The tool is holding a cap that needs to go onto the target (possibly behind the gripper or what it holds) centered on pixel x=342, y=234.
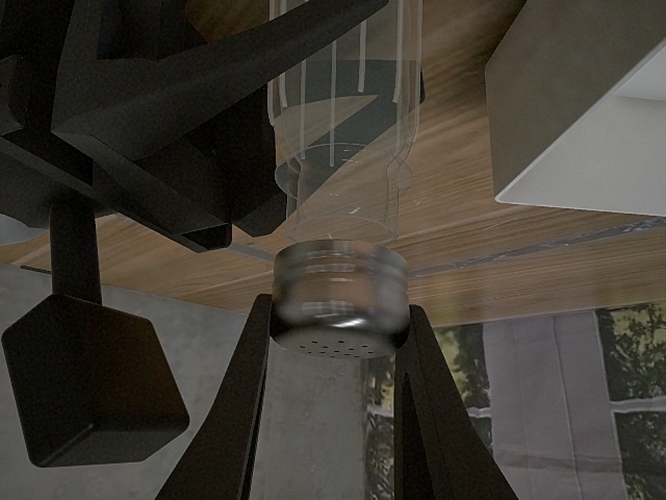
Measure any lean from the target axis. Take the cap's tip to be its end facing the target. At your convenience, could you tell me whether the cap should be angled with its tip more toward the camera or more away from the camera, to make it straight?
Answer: Toward
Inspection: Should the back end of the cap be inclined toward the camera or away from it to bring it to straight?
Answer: The back end should be inclined 5° away from the camera.
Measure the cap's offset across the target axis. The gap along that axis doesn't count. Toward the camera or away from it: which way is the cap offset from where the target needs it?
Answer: Toward
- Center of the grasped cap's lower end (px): (341, 266)
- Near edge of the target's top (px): (342, 212)
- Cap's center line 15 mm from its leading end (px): (338, 325)
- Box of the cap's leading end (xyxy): [274, 238, 408, 288]
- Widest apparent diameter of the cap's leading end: 135 px
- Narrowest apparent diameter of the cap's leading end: 49 px
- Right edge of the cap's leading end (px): (408, 269)
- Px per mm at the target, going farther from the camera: 1.3
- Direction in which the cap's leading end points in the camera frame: [0.06, -0.92, 0.39]
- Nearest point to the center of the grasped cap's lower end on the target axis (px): (340, 272)
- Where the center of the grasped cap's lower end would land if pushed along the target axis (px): (342, 227)
